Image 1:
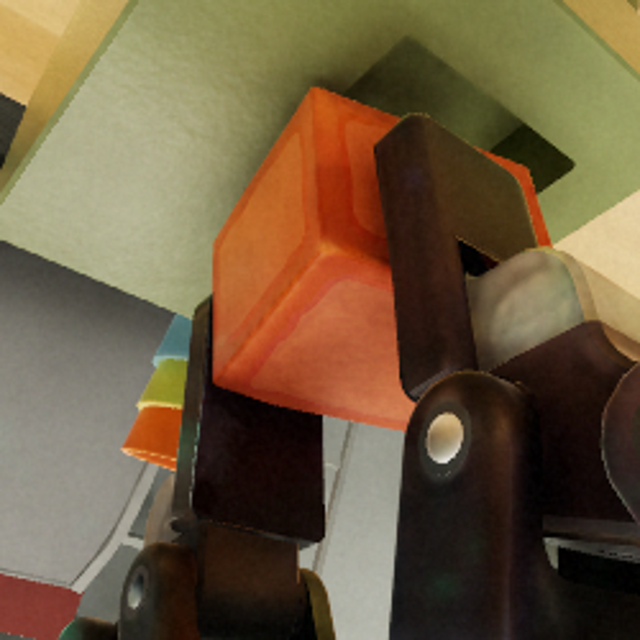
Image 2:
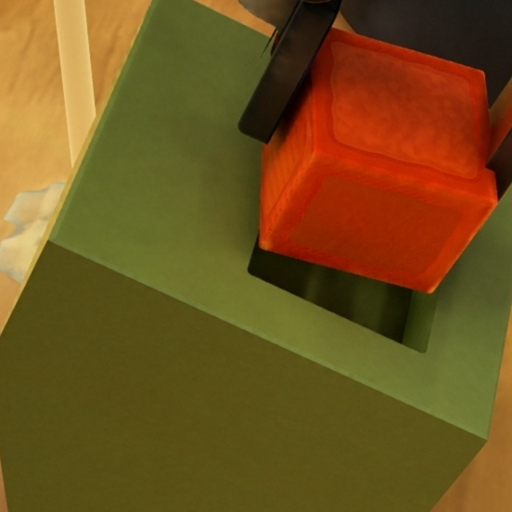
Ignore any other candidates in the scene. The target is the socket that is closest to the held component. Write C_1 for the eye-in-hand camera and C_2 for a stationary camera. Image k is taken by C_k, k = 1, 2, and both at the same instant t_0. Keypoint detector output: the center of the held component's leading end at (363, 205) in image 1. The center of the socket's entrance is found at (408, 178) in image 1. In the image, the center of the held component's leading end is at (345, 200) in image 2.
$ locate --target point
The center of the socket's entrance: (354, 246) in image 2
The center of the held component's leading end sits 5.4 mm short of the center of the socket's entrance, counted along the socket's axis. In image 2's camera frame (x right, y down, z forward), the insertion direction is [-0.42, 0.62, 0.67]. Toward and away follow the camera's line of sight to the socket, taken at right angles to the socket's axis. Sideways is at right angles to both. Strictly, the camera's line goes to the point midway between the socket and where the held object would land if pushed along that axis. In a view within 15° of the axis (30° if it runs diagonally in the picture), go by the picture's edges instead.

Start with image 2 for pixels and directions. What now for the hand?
Swing the held component's tail end 3° away from the viewer, pivoting on its leading end. Twist it 12° clockwise, as seen from its tail end. Shift the held component 6 mm to the right and 4 mm toward the viewer. Then push it straight in.

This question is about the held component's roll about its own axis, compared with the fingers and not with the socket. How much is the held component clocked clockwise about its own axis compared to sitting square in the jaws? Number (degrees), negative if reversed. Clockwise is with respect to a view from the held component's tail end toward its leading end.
-12

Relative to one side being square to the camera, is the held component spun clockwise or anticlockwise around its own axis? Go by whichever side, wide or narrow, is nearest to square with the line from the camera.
anticlockwise

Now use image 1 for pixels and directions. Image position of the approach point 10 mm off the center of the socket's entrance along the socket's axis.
(414, 222)

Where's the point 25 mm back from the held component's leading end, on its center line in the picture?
(377, 338)

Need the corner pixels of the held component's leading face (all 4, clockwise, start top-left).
(307, 79), (529, 165), (403, 293), (211, 241)

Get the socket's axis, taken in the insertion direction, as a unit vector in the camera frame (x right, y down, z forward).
[-0.02, -0.75, 0.66]

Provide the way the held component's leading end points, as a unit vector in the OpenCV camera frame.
[-0.05, -0.78, 0.62]

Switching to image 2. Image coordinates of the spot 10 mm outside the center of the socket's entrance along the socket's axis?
(375, 214)

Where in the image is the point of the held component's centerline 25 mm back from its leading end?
(396, 120)

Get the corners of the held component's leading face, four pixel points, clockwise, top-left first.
(262, 108), (427, 156), (432, 296), (257, 249)

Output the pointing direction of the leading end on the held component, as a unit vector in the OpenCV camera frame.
[-0.39, 0.59, 0.71]

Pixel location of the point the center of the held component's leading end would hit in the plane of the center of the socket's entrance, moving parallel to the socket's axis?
(335, 217)

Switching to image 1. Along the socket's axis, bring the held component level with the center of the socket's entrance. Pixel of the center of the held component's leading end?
(362, 182)

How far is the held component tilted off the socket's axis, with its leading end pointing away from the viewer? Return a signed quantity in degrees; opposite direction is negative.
-3
